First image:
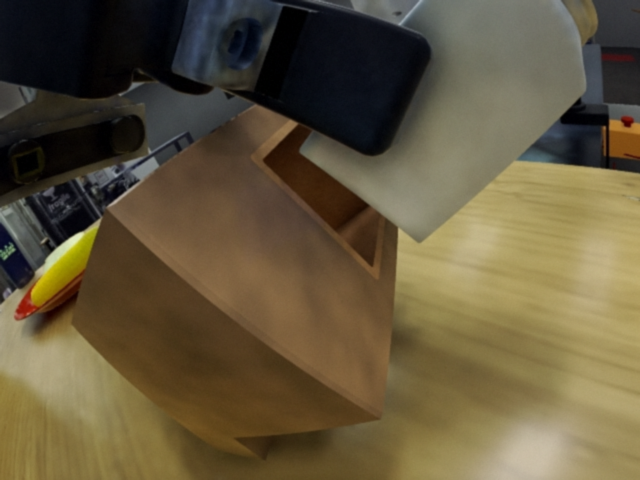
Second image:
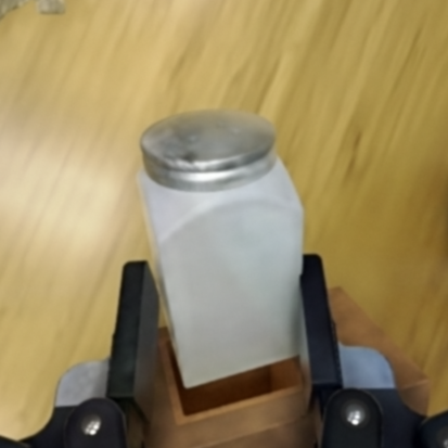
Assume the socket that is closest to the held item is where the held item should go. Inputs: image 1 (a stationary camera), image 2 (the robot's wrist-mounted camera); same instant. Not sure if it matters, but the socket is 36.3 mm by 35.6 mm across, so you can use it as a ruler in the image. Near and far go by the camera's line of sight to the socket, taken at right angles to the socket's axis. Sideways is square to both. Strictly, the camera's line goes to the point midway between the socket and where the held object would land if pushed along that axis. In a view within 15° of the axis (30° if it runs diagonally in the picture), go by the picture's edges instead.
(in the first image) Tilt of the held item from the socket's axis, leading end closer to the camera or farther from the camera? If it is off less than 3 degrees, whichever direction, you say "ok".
ok

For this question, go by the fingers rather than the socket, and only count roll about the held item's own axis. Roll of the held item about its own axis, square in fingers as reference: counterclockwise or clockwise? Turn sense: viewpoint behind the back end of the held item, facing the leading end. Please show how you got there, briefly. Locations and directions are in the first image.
Across its leading end, its midline runs from (314, 128) to (415, 207)
Square in the fingers, that would run from (320, 125) to (414, 215)
So it's rolled about 17° counterclockwise
Answer: Counterclockwise

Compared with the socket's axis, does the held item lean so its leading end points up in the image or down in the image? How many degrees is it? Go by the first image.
9 degrees down
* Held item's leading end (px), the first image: (367, 169)
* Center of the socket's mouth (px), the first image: (335, 181)
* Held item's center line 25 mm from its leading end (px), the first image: (434, 96)
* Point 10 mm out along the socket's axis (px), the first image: (363, 159)
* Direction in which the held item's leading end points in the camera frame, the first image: [-0.57, 0.59, 0.57]
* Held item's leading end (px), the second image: (227, 332)
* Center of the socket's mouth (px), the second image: (230, 360)
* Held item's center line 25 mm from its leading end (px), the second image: (221, 269)
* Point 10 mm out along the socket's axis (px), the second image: (227, 335)
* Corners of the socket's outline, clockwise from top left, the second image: (165, 341), (266, 317), (306, 383), (183, 416)
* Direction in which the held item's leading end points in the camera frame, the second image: [0.05, 0.81, 0.59]
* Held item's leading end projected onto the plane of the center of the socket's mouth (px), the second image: (230, 355)
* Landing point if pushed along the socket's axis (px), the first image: (341, 189)

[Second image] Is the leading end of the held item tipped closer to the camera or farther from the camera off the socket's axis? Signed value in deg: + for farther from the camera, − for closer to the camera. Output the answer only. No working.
+9

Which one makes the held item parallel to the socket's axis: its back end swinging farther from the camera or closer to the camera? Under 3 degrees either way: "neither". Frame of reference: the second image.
Farther
